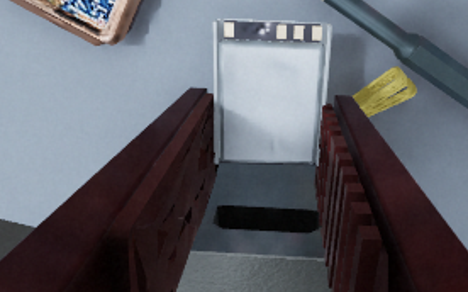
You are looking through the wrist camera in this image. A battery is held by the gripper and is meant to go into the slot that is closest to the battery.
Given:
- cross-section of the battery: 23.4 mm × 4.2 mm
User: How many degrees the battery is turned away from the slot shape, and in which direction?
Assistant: 3° counterclockwise

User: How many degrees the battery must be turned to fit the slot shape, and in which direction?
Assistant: 3° clockwise

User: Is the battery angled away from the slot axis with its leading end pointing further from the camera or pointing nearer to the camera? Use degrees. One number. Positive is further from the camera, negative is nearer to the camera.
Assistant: -9

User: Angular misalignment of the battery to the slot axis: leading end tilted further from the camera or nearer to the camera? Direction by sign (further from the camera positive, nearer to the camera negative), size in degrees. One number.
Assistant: -9

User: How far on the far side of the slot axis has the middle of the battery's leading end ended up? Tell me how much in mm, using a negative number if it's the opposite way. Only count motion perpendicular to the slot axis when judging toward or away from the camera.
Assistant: -4.8
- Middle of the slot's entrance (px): [266, 218]
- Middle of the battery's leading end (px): [267, 163]
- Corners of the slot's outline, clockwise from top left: [217, 204], [318, 210], [320, 234], [211, 227]
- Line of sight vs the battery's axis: 63 degrees
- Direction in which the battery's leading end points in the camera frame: [-0.04, 0.96, 0.28]
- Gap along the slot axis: 21.0 mm
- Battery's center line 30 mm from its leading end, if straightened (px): [272, 30]
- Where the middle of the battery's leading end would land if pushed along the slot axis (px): [265, 233]
